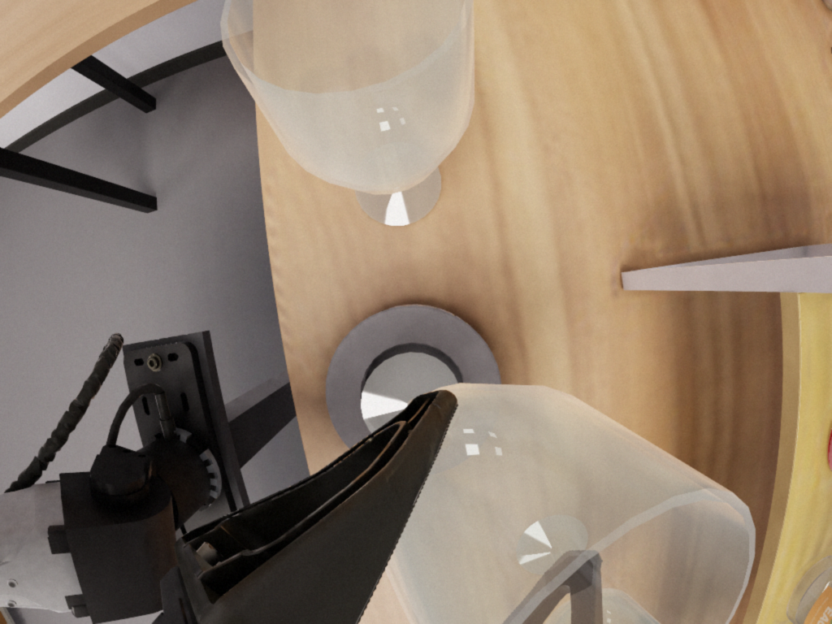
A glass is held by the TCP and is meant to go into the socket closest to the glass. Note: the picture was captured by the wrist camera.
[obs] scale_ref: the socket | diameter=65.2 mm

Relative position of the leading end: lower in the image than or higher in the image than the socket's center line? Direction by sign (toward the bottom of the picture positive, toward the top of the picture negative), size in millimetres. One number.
0.9
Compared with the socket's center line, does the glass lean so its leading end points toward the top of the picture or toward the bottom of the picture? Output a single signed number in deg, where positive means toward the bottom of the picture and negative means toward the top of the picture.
1.2
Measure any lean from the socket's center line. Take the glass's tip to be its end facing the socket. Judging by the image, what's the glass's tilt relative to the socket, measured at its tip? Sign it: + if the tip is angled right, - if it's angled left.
-13.3°
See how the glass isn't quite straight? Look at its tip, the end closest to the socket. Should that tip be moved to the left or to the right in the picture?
Right
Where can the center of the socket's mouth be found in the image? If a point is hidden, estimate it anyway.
[413, 395]
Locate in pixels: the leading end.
[412, 402]
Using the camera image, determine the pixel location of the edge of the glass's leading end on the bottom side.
[412, 450]
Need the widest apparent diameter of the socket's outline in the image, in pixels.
106 px
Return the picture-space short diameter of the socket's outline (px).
102 px
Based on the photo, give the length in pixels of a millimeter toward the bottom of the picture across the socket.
1.6
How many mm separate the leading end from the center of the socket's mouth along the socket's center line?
Can't tell exactly when looking along the axis: probably 0 to 21 mm. A look from the side would settle it.
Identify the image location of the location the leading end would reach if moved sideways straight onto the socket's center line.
[412, 401]
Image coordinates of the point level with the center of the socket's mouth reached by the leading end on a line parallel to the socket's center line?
[412, 396]
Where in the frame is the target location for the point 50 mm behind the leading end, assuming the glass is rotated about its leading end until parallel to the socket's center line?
[408, 429]
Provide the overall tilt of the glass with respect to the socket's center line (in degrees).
13.4°
